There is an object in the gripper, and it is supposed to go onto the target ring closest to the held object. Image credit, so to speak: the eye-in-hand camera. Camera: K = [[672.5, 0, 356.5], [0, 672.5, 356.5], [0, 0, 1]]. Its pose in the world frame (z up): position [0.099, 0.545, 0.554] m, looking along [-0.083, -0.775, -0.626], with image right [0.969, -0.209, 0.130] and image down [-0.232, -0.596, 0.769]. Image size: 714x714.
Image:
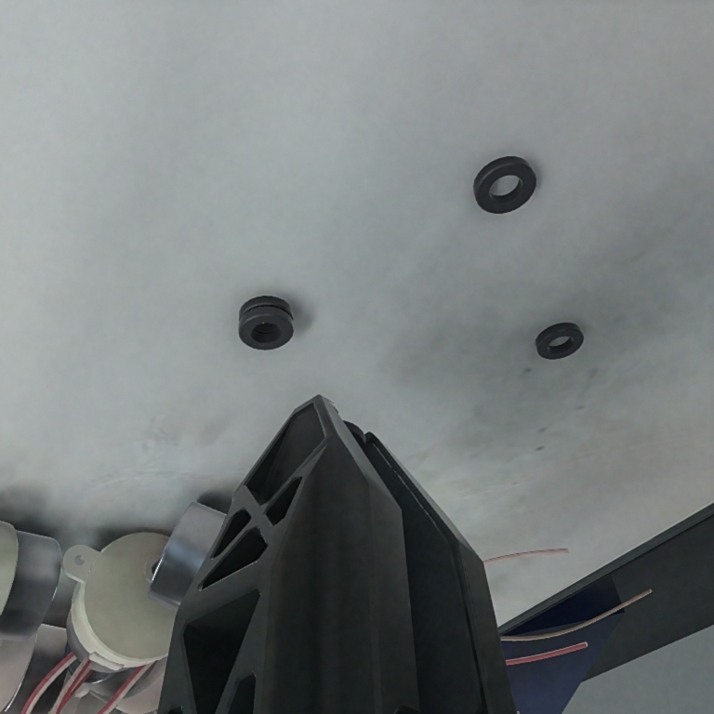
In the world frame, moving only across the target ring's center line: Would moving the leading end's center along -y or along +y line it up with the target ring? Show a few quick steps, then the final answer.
Move right ≈ -10.6 mm, along [0.98, -0.21, 0.00]
Move farther from the camera ≈ -10.9 mm, along [-0.21, -0.98, 0.00]
y: -10.6 × -0.21 + -10.9 × -0.98 = 12.9 mm
Answer: +y
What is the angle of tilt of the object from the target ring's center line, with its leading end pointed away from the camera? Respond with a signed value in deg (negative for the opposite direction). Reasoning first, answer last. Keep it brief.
If it were straight, the object would be seen about 58° from end-on
It's seen about 50° from end-on
Its back end leans 58 - 50 = 8° closer to the camera, so its leading end points farther from the camera
Answer: 8
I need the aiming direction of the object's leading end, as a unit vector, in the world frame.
[0.16, -0.17, -0.97]
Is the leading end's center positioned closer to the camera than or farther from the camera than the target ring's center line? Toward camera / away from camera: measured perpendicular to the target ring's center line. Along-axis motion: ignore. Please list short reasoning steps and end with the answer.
Leading end at [338, 437], target ring at [266, 333]
Gap along the axis ≈ 15.6 mm
Pushed straight on, it lands at [328, 366]
Its miss has a component of 38.8 px farther from the camera
Scale that way ≈ 3.57 px/mm
Offset = 38.8 / 3.57 = 10.9 mm
Answer: Farther
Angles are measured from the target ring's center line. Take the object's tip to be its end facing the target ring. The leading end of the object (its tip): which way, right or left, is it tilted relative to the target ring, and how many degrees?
Right, 11°
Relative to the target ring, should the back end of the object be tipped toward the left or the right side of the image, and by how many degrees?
Toward the right side, 11 degrees
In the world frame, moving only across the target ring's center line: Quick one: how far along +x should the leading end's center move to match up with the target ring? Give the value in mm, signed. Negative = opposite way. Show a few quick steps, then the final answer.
Move right ≈ -10.6 mm, along [0.98, -0.21, 0.00]
Move farther from the camera ≈ -10.9 mm, along [-0.21, -0.98, 0.00]
x: -10.6 × 0.98 + -10.9 × -0.21 = -8.1 mm
Answer: -8.1
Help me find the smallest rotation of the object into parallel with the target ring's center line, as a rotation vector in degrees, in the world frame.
[10, 9, 0]
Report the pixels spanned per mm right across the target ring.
5.8
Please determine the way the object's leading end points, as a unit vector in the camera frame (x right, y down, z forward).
[0.06, -0.68, 0.73]
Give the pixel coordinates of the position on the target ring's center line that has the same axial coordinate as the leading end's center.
[270, 407]
